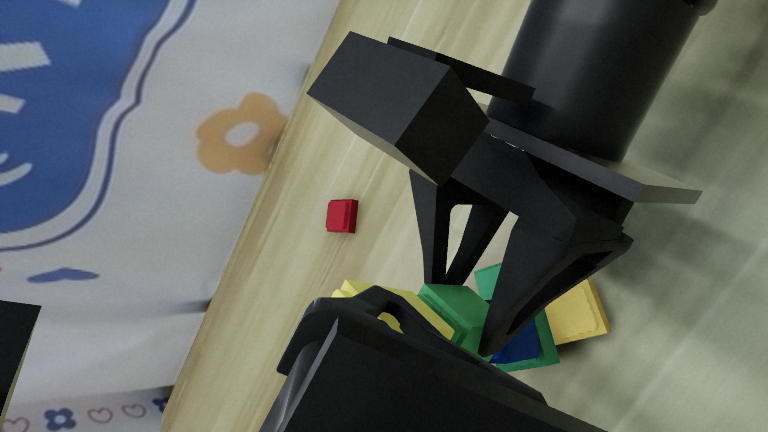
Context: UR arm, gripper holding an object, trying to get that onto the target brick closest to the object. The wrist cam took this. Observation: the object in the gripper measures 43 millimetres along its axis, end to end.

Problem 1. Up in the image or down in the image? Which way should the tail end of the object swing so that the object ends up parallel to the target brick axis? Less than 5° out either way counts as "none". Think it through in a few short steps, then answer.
Leading end at (417, 341)
10 mm back along its center line: (400, 339)
If it were straight, that would be at (402, 342)
The difference has a component of 2.9 px up in the image
At about 2.45 px/mm, that's 2.9 / 2.45 = 1.2 mm
Its tail end leans asin(1.2 / 10) = 7° that way, so its leading end points down in the image
Answer: down

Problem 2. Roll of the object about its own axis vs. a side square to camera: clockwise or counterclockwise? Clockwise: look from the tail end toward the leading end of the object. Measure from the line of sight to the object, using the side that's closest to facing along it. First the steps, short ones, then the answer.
Across its leading end, its midline runs from (402, 371) to (433, 309)
Square to the camera, that would run from (415, 379) to (420, 304)
So it's rolled about 31° clockwise
Answer: clockwise

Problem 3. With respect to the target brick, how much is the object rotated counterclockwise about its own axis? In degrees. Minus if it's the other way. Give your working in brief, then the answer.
Across its leading end, its midline runs from (402, 371) to (433, 309)
Matched to the target brick, that would run from (400, 369) to (435, 311)
So it's rolled about 6° counterclockwise
Answer: 6

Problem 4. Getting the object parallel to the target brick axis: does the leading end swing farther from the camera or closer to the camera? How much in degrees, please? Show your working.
Leading end at (417, 341)
10 mm back along its center line: (400, 339)
If it were straight, that would be at (402, 342)
The difference has a component of 2.0 px farther from the camera
At about 1.78 px/mm, that's 2.0 / 1.78 = 1.1 mm
Its tail end leans asin(1.1 / 10) = 6° that way, so its leading end points closer to the camera
Answer: farther, 6°

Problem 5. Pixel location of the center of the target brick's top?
(423, 332)

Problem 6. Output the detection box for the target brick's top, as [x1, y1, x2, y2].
[391, 290, 458, 377]

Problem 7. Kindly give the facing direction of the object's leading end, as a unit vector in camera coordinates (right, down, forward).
[0.76, 0.24, 0.60]

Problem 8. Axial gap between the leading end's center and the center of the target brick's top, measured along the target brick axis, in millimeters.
3.5 mm

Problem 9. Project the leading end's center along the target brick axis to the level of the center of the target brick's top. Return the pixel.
(422, 340)

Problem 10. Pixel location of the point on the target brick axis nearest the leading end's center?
(418, 333)

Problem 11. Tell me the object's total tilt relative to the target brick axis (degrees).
9°
